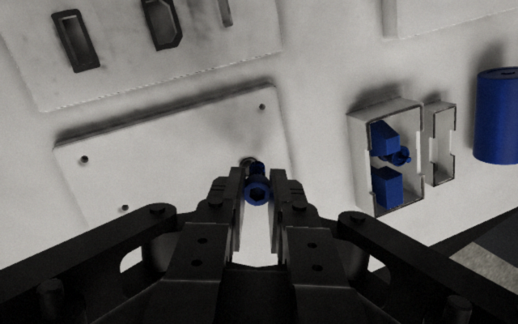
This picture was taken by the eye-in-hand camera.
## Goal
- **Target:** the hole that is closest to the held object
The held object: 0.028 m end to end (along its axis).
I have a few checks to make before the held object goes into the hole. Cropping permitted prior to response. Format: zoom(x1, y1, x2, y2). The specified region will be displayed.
zoom(210, 120, 310, 220)
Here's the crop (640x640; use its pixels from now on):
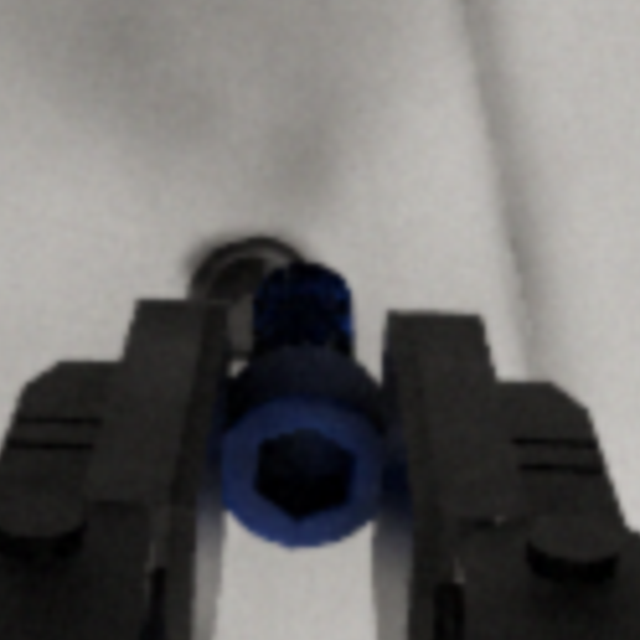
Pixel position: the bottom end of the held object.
(303, 303)
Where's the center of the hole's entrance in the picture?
(251, 299)
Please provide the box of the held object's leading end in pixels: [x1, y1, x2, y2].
[253, 257, 352, 347]
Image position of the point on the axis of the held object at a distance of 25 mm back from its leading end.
(303, 452)
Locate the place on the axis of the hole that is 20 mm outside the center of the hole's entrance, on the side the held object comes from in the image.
(326, 384)
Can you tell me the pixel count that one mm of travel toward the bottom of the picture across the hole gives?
10.8
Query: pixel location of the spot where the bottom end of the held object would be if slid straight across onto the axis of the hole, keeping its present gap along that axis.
(285, 338)
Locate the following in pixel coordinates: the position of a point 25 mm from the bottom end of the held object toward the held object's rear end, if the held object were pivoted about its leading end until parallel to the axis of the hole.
(413, 419)
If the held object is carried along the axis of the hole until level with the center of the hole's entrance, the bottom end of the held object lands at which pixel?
(267, 266)
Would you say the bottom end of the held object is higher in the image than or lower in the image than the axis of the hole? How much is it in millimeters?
Higher, 2.9 mm
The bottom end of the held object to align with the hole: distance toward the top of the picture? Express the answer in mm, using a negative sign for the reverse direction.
-2.9
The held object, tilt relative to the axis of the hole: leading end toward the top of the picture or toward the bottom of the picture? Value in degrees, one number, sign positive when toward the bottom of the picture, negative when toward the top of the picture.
-5
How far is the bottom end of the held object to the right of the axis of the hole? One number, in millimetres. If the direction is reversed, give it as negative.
1.5
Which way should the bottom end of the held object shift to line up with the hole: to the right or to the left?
Left
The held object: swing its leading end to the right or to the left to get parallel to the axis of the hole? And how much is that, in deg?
Left, 18°
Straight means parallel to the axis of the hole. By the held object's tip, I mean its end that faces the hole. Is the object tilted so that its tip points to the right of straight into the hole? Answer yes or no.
yes
